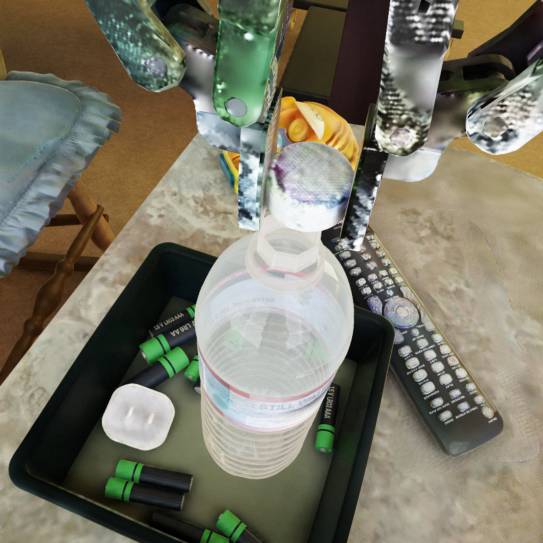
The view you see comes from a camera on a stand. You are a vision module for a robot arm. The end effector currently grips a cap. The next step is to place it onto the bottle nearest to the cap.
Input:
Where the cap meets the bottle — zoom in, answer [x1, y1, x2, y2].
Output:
[210, 130, 370, 290]
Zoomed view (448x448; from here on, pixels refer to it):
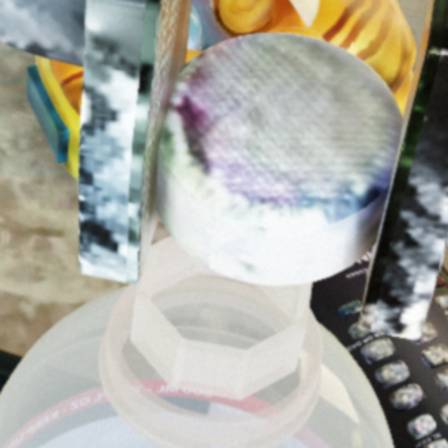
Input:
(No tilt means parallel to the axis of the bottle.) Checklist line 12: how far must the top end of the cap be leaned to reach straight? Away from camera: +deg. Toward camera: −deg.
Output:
10°
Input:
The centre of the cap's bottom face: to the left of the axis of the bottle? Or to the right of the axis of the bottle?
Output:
right
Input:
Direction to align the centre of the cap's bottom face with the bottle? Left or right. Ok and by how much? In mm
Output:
3.0 mm left
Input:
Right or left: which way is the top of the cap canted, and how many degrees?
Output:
Left, 2 degrees
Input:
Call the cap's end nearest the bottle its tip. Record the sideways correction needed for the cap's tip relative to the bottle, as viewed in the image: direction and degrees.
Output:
Left, 2°
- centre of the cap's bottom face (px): [272, 183]
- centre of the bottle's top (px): [225, 287]
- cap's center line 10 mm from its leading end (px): [281, 126]
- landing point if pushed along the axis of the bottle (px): [253, 272]
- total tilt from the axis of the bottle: 10 degrees
